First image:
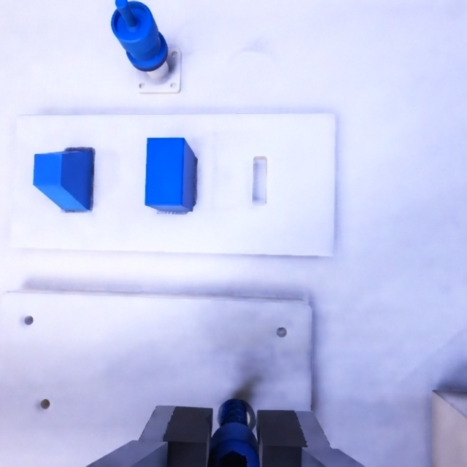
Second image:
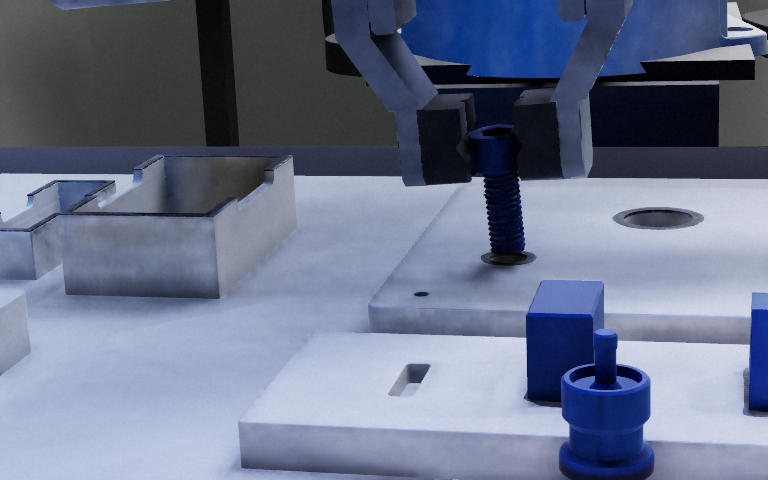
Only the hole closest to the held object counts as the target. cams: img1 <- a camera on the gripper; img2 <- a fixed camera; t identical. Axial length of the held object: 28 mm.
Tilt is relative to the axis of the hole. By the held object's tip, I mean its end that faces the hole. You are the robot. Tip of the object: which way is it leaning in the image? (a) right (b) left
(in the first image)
b
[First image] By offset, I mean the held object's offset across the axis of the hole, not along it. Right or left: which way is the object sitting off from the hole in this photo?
left
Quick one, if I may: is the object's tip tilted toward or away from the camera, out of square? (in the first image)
Away
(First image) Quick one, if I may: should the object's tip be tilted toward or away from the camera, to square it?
Toward
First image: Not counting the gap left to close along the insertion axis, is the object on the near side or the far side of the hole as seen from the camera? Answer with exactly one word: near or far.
near
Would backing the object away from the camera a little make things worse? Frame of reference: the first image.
No
